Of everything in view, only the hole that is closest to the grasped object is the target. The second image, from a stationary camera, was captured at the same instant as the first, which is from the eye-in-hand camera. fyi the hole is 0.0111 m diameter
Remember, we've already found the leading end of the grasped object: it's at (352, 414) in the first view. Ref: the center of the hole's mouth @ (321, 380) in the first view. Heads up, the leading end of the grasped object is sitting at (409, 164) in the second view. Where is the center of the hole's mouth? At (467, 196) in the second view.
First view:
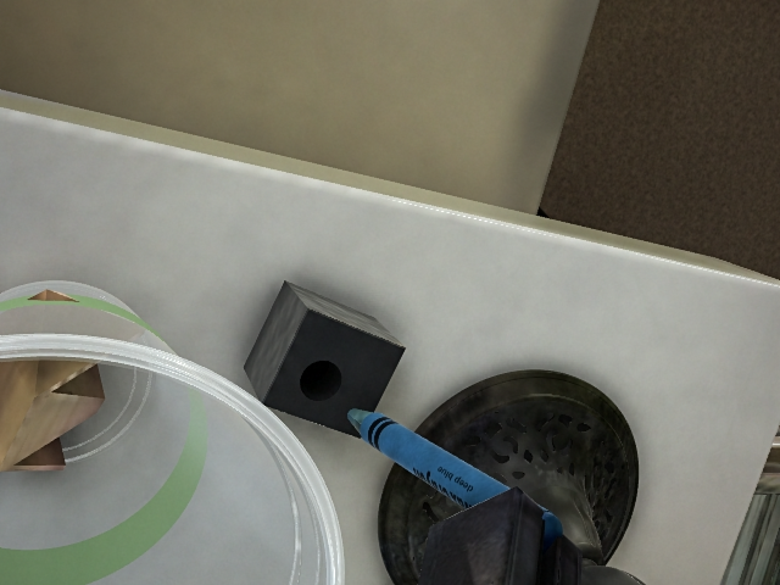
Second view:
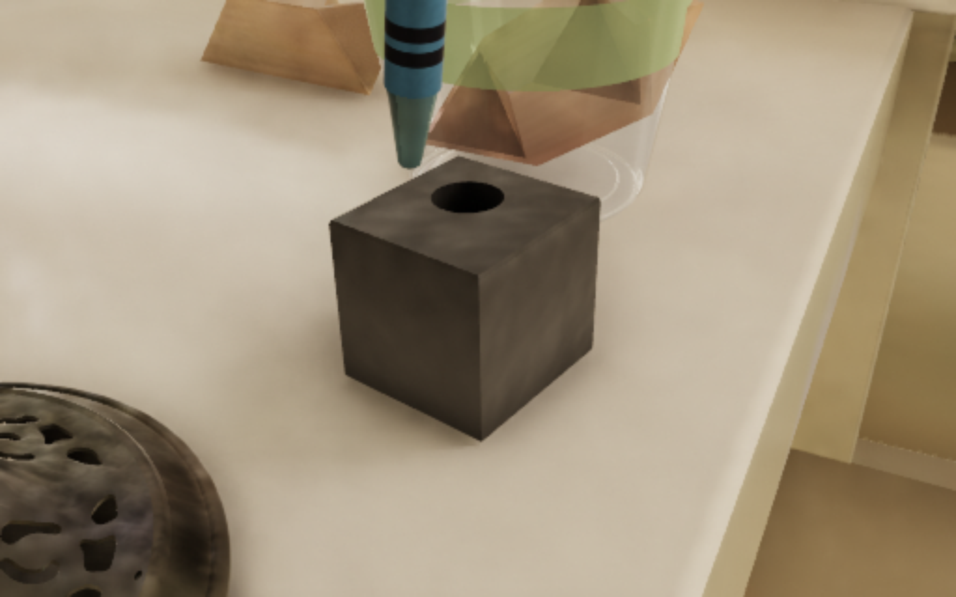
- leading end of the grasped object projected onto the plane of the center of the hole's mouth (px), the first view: (344, 403)
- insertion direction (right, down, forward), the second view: [0.02, 0.85, 0.52]
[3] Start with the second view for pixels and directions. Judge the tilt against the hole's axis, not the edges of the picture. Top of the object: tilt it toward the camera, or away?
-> Away
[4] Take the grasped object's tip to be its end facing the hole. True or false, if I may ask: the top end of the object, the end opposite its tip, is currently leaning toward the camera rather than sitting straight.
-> True
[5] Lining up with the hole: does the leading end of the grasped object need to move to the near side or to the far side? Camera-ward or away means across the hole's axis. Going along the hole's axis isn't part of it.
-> far side
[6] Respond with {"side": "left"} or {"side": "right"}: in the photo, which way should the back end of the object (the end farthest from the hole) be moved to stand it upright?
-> {"side": "left"}
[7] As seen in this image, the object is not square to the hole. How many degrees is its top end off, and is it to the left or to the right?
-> 5.1 degrees, to the right
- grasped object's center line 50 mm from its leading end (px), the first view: (454, 478)
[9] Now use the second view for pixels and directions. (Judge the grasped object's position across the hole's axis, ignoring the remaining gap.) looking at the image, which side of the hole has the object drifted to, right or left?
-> left
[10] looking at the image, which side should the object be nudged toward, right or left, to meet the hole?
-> right
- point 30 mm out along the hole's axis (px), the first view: (354, 429)
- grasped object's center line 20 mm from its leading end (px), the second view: (414, 33)
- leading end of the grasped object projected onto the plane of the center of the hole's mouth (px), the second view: (412, 211)
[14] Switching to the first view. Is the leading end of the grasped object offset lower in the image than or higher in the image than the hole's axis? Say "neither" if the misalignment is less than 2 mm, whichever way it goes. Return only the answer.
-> lower
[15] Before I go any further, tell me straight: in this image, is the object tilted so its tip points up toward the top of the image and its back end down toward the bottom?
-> No
